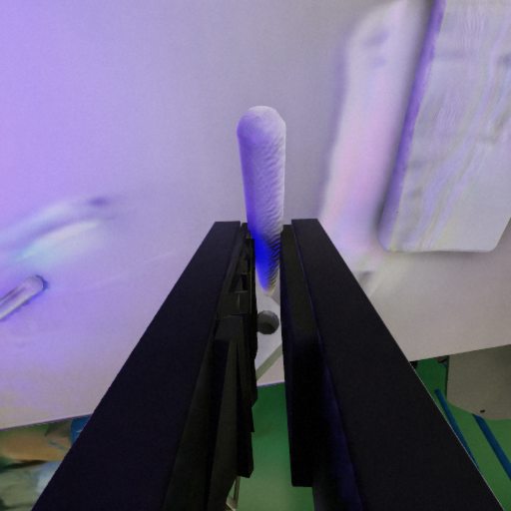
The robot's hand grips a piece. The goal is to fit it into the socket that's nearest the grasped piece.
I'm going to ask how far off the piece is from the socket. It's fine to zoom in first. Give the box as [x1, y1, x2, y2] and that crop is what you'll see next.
[180, 220, 320, 360]
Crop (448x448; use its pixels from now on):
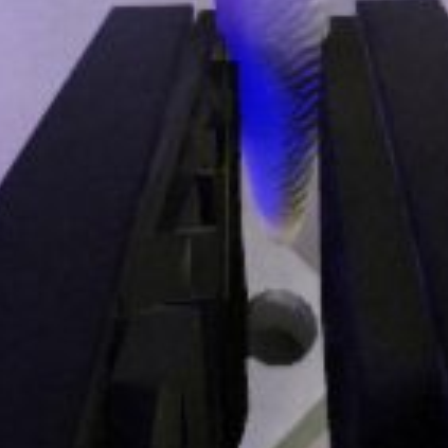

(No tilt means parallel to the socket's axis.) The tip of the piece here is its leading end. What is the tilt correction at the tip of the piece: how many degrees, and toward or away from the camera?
3.9° away from the camera

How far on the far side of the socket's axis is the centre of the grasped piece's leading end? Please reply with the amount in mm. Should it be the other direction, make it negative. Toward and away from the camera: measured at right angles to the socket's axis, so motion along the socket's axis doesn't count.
5

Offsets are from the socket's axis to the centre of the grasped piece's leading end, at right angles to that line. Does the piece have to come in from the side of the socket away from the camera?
Yes

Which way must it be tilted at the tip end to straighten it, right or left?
left

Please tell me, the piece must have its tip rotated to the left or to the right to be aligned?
To the left.
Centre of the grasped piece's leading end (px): (282, 233)
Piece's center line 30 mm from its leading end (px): (276, 61)
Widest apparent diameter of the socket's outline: 81 px
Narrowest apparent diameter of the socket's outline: 77 px
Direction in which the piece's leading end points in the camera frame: [0.05, 0.54, 0.84]
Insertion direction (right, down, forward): [-0.02, 0.47, 0.88]
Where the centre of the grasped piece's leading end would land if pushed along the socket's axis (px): (274, 286)
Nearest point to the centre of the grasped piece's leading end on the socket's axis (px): (286, 279)
